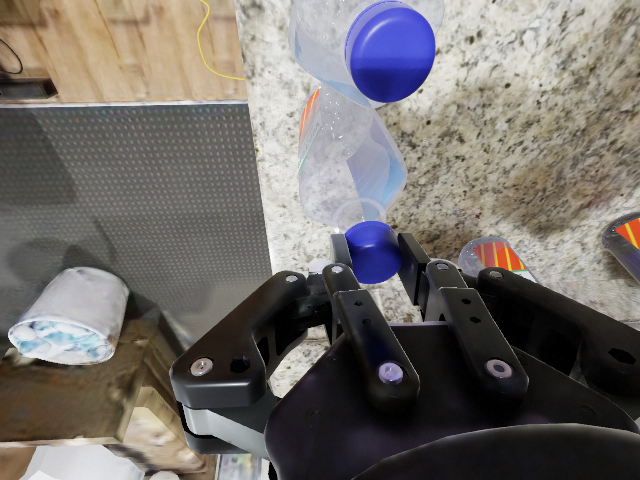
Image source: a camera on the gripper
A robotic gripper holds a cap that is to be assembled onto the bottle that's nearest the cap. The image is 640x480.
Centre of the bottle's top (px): (362, 236)
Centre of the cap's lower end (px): (368, 243)
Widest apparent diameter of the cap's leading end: 57 px
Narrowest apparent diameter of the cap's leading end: 43 px
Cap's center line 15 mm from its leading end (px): (372, 262)
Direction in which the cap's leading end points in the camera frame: [-0.03, -0.63, 0.78]
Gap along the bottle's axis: 6.1 mm
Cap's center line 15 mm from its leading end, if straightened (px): (373, 263)
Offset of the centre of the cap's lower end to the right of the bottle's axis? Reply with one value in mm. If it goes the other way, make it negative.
2.1
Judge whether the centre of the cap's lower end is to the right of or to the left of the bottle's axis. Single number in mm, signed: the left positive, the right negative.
-2.1
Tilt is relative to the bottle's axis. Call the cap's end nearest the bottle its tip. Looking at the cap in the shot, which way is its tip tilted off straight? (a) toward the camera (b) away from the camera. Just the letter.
b
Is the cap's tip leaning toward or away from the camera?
It's leaning away from the camera.
